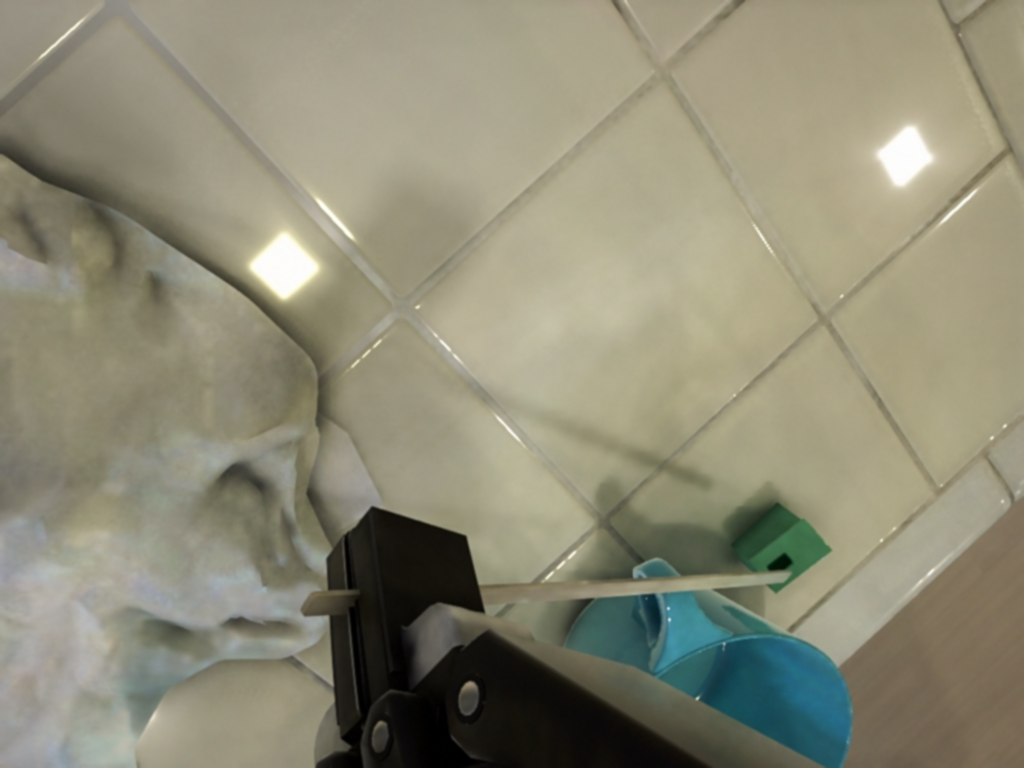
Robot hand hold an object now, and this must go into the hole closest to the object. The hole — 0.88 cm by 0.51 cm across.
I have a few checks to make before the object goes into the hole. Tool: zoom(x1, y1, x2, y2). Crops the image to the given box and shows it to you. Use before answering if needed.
zoom(730, 510, 850, 630)
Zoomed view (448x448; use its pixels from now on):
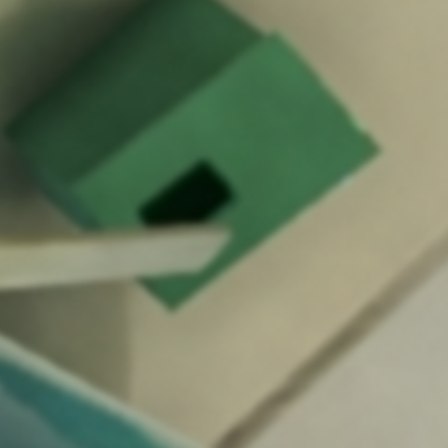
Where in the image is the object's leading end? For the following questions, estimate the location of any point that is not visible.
(212, 246)
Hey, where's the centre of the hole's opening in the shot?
(188, 205)
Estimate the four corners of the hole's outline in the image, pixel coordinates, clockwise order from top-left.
(133, 211), (206, 155), (243, 198), (169, 254)
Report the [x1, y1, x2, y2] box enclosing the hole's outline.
[133, 155, 243, 254]
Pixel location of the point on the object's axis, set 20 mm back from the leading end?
(106, 252)
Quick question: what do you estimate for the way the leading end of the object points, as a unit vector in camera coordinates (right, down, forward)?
[0.67, 0.15, 0.73]
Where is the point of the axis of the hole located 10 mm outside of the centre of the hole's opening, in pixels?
(193, 206)
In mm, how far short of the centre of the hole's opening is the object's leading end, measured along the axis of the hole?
Unclear when looking along the axis: probably 8 to 40 mm. A look from the side would settle it.
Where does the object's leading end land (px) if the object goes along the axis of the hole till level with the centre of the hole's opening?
(193, 236)
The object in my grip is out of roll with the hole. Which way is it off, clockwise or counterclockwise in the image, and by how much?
Counterclockwise, by 9°.
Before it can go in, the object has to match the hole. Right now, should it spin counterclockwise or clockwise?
clockwise
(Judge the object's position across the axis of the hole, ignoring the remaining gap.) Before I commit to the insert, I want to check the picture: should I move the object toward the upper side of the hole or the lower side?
Move it toward the upper side in the picture.
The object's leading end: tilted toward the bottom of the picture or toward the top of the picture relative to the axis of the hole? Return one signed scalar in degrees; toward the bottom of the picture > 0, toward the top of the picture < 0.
0
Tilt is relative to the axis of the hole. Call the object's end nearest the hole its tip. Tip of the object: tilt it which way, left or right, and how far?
27° to the left
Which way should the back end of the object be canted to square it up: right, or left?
It should be canted right.
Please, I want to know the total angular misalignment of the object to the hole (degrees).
27
